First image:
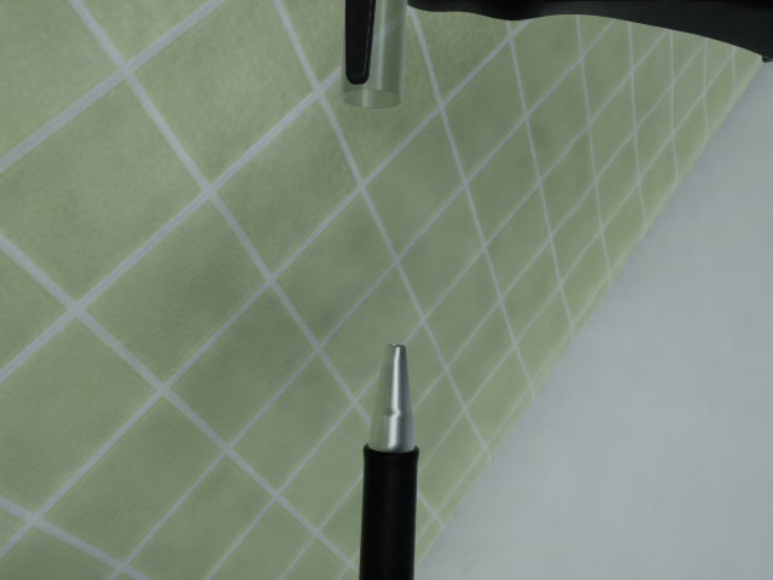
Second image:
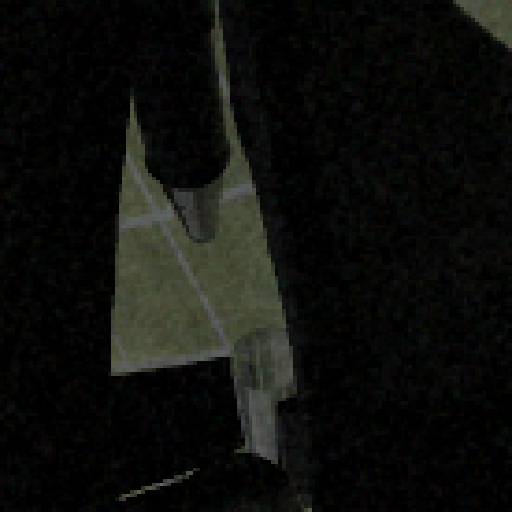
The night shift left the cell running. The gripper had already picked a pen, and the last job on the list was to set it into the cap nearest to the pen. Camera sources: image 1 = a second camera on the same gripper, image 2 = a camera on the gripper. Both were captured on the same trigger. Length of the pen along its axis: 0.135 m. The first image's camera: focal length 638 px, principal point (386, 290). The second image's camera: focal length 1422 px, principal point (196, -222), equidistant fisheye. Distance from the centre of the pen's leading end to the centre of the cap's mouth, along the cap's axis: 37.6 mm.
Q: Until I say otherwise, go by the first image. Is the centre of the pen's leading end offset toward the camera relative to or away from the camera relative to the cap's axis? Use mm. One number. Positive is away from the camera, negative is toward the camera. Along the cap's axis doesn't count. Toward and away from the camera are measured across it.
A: -2
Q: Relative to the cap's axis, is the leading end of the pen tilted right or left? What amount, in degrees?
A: 0 deg
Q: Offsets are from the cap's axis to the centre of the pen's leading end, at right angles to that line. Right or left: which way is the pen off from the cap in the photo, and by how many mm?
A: Right, 5 mm
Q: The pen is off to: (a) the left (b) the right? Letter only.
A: b
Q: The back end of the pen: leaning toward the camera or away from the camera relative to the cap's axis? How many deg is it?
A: 0 deg
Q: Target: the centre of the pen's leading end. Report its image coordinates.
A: (395, 344)
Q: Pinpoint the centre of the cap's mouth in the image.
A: (371, 99)
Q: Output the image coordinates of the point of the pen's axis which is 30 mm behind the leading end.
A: (387, 545)
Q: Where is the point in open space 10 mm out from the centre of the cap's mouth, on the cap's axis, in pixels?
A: (368, 163)
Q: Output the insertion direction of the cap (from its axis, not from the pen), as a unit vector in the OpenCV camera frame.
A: [0.05, -1.00, 0.02]
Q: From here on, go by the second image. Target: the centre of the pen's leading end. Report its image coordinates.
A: (202, 232)
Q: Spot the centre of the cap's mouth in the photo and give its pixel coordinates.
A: (268, 358)
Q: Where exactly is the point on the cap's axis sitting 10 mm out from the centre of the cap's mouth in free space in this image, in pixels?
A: (264, 324)
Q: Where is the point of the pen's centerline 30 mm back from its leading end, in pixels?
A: (171, 66)
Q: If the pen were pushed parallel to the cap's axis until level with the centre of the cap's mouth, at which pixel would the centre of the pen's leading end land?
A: (228, 377)
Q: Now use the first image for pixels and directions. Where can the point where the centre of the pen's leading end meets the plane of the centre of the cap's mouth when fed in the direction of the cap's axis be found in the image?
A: (406, 97)
